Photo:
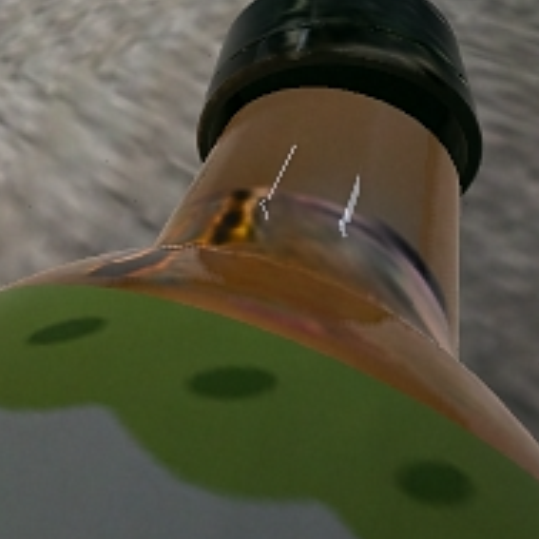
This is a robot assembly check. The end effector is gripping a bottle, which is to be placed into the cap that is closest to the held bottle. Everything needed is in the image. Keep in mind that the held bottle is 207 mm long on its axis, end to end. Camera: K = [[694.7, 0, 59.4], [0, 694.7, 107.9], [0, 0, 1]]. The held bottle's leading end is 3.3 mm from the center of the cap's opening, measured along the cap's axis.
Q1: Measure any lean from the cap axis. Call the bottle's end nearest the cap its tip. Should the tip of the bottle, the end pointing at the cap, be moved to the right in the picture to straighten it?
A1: No
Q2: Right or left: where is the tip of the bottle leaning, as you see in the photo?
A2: right
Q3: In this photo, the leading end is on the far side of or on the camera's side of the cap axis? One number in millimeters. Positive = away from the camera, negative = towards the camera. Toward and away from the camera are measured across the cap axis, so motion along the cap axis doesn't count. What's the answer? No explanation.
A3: 0
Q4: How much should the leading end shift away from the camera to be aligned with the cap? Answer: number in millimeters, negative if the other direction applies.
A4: 0
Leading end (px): x=330, y=176
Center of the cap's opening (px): x=329, y=157
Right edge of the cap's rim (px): x=467, y=164
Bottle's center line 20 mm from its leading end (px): x=287, y=318
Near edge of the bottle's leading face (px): x=334, y=87
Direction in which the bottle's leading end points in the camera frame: [0.46, -0.63, 0.63]
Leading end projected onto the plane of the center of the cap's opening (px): x=331, y=155
